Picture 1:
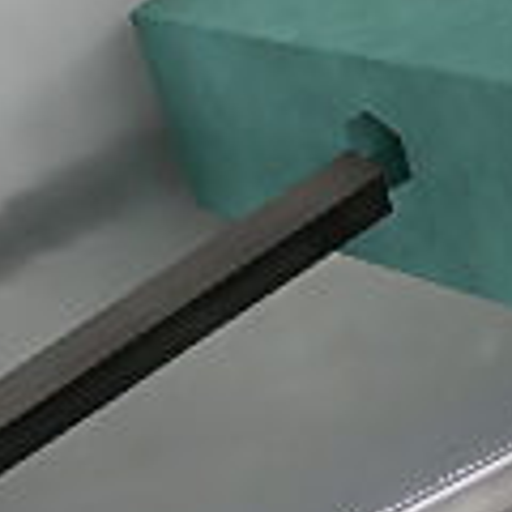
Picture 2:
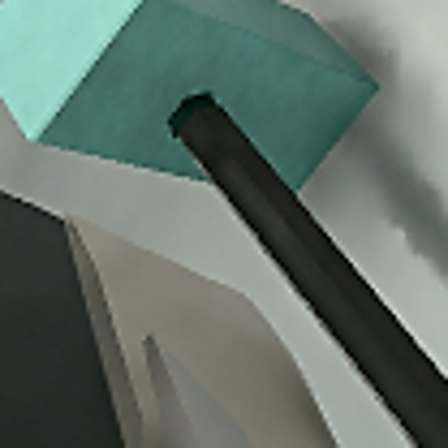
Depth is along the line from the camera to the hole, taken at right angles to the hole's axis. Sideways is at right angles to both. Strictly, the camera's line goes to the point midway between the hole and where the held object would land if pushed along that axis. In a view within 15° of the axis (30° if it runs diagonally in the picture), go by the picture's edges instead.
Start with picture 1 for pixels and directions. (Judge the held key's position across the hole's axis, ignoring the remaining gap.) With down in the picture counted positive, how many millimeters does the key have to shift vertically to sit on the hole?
-2.1 mm
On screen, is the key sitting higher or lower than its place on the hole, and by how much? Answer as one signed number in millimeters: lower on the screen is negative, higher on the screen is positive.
-2.1 mm
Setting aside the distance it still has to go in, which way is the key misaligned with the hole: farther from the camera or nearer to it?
Nearer
